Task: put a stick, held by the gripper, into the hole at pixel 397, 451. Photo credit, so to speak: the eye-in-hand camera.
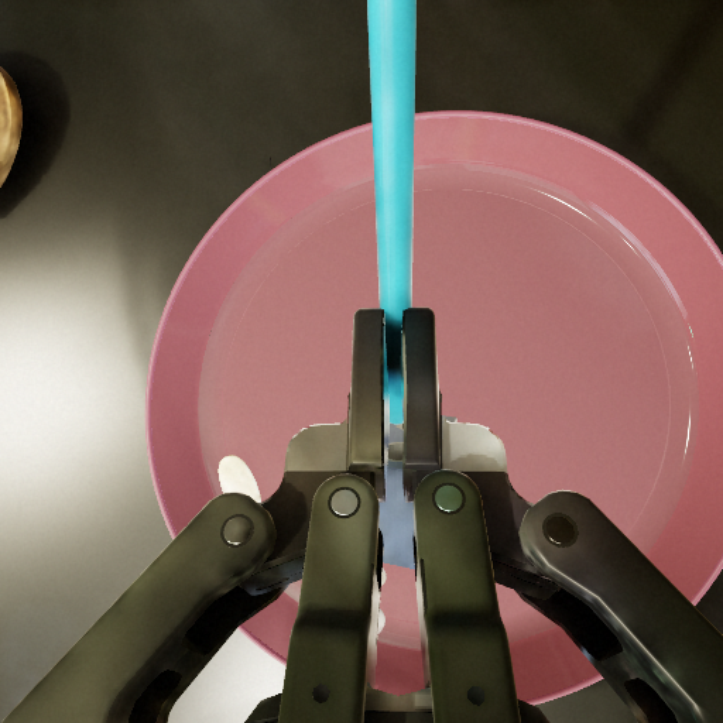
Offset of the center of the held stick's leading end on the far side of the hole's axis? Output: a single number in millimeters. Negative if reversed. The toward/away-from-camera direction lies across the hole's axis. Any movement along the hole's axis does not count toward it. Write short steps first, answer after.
Leading end at (397, 415), hole at (397, 451)
Gap along the axis ≈ 7.5 mm
Pushed straight in, it lands at (397, 438)
Its miss has a component of 13.2 px to the far side
Scale that way ≈ 2.05 px/mm
Offset = 13.2 / 2.05 = 6.4 mm
=> 6.4
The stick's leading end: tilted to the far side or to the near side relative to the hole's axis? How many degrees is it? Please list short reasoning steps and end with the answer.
If it were straight, the stick would be seen about 59° from end-on
It's seen about 37° from end-on
Its tail end leans 59 - 37 = 22° to the near side, so its leading end points to the far side
=> far side, 22°
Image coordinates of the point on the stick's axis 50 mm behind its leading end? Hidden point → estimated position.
(395, 273)
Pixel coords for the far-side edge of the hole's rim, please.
(397, 443)
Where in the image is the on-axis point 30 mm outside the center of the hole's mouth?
(396, 350)
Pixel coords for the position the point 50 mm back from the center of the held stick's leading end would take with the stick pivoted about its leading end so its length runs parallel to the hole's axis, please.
(394, 234)
